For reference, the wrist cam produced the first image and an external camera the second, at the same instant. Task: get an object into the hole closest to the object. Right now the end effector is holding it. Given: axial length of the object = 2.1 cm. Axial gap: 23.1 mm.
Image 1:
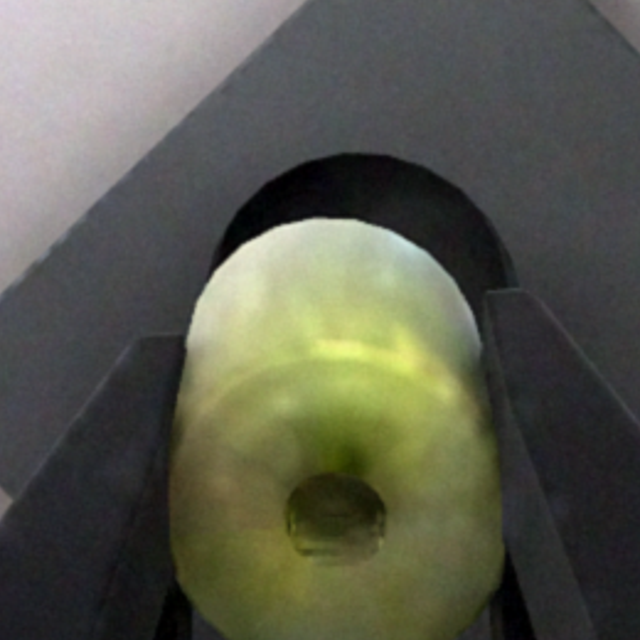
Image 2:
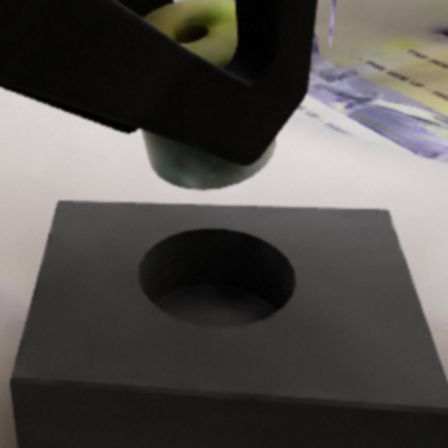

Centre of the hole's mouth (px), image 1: [364, 318]
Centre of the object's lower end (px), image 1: [335, 362]
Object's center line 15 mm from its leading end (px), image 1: [335, 463]
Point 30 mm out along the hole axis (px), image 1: [373, 387]
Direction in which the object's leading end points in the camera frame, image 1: [-0.02, -0.12, 0.99]
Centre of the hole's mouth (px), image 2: [215, 273]
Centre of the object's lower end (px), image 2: [210, 146]
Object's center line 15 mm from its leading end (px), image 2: [197, 65]
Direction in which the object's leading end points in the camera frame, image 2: [0.27, 0.76, 0.59]
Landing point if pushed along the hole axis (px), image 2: [206, 266]
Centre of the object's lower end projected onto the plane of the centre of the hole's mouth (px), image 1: [334, 313]

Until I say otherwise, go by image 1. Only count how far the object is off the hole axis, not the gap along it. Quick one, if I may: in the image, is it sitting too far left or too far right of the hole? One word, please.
left

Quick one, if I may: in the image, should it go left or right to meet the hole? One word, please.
right

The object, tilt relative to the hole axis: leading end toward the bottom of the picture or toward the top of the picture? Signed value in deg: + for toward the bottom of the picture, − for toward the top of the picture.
-13

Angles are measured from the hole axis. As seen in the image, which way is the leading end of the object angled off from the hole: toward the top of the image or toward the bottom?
top

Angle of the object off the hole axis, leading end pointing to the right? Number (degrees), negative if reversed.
0

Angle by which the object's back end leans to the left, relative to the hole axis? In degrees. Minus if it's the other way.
0

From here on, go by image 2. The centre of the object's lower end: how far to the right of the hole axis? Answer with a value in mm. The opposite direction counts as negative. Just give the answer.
-1.5

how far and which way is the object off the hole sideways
1.5 mm left
